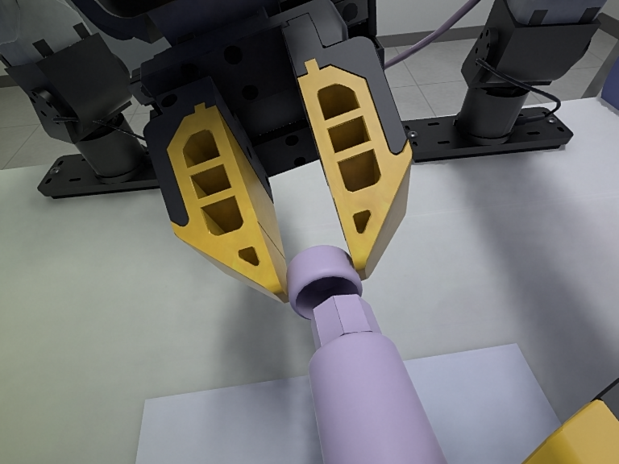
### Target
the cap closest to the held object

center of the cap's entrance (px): (327, 299)
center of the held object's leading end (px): (340, 315)
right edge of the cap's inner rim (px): (358, 291)
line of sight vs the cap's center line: 50 deg
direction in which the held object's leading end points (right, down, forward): [-0.17, -0.58, 0.79]
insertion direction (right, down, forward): [-0.15, -0.59, 0.79]
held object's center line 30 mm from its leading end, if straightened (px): (375, 438)
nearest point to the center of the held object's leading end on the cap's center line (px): (331, 316)
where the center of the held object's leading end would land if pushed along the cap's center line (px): (335, 298)
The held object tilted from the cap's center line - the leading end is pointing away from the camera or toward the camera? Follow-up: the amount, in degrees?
0 deg
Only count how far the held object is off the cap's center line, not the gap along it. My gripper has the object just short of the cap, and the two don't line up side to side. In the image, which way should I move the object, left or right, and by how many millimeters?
Left, 2.3 mm
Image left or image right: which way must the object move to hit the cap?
Image left
